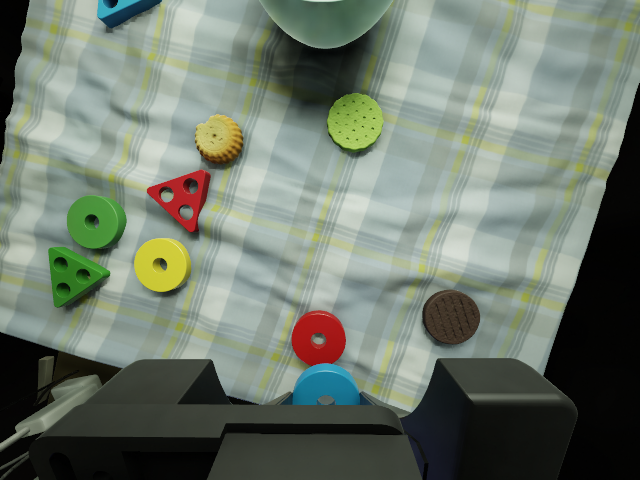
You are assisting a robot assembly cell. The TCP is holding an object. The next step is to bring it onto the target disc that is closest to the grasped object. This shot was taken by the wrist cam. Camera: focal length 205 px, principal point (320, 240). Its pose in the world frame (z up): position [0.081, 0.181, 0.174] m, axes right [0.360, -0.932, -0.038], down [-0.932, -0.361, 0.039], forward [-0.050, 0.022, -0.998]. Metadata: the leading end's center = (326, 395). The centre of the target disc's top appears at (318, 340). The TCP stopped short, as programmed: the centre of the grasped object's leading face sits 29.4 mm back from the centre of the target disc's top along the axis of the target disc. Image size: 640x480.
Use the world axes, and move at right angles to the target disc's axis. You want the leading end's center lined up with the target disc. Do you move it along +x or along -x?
+x
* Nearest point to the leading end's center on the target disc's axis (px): (316, 363)
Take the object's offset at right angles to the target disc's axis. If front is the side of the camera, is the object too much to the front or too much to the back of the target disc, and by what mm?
Too much to the back, 21.8 mm.
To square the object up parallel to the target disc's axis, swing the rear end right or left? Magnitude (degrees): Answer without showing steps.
Left, 1°
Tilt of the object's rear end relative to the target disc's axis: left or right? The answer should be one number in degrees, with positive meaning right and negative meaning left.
1
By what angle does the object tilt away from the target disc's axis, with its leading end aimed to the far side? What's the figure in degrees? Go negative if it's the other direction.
1
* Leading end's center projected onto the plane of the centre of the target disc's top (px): (326, 367)
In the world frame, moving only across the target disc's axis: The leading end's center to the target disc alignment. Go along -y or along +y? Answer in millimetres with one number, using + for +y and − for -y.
14.0
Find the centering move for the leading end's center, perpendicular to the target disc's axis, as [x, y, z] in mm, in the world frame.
[18.3, 14.0, 0.0]
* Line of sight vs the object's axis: 39°
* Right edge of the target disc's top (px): (346, 342)
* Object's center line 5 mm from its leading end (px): (326, 401)
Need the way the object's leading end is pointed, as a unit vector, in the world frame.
[-0.02, 0.01, -1.00]
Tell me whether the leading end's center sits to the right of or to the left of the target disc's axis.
Right
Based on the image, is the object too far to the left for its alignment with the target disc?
No
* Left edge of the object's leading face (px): (293, 393)
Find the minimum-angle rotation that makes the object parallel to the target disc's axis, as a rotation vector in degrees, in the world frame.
[-1, -1, 0]
